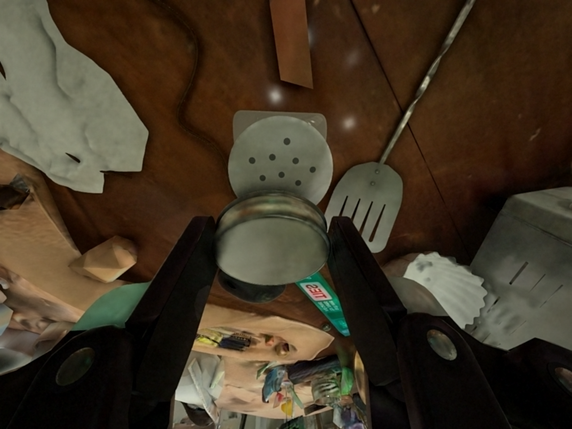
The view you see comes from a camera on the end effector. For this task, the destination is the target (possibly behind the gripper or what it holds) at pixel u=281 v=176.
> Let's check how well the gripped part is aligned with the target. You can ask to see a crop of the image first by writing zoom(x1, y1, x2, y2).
zoom(100, 50, 410, 360)
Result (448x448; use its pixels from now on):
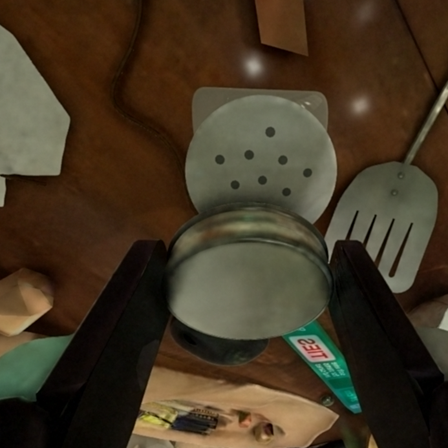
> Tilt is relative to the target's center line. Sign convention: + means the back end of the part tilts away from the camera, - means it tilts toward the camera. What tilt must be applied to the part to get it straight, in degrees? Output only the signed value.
-11
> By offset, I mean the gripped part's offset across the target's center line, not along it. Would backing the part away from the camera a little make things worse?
Yes
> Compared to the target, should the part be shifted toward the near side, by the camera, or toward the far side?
Toward the near side, 23.1 mm.
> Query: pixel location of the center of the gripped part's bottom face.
[249, 267]
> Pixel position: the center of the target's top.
[262, 182]
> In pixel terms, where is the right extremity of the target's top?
[337, 181]
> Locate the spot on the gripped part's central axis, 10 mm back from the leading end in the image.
[249, 296]
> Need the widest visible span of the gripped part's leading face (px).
160
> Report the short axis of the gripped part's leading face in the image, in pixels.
109
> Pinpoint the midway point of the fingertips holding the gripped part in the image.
[249, 258]
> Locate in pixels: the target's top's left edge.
[184, 183]
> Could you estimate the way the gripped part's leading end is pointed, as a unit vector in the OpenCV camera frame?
[-0.05, -0.66, 0.75]
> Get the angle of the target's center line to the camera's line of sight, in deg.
18
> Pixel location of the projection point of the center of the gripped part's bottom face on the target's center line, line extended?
[263, 189]
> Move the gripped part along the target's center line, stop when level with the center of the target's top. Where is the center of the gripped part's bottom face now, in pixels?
[250, 256]
